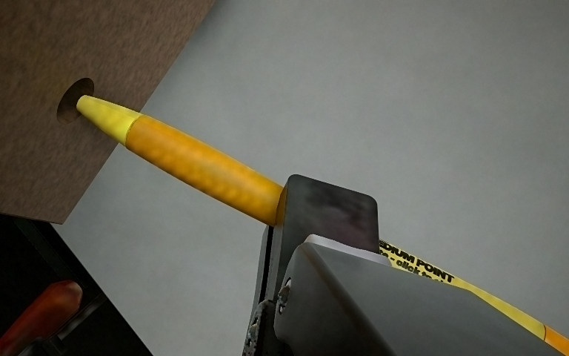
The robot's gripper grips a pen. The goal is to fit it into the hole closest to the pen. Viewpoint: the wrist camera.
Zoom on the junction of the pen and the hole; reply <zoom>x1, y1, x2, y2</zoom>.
<zoom>20, 0, 230, 210</zoom>
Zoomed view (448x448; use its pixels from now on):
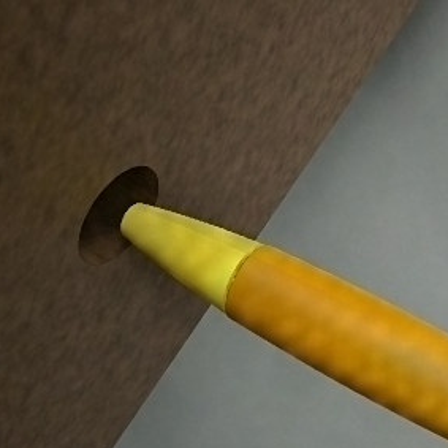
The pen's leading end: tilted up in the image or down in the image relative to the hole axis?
Down
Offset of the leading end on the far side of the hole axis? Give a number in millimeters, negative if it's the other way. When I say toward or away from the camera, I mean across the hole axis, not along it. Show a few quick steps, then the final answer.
Leading end at [130, 218], hole at [119, 216]
Gap along the axis ≈ 0.4 mm
Pushed straight in, it lands at [127, 216]
Its miss has a component of 6.9 px away from the camera
Scale that way ≈ 4.29 px/mm
Offset = 6.9 / 4.29 = 1.6 mm
Answer: 1.6
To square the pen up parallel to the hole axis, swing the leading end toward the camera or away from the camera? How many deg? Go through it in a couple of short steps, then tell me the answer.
Leading end at [130, 218]
30 mm back along its center line: [358, 340]
If it were straight, that would be at [346, 356]
The difference has a component of 1.9 px away from the camera
At about 2.5 px/mm, that's 1.9 / 2.5 = 0.8 mm
Its rear end leans asin(0.8 / 30) = 2° that way, so its leading end points toward the camera
Answer: Away, 2 degrees
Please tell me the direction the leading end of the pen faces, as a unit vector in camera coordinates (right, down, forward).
[-0.88, -0.47, 0.09]
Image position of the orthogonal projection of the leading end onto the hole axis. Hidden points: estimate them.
[122, 218]
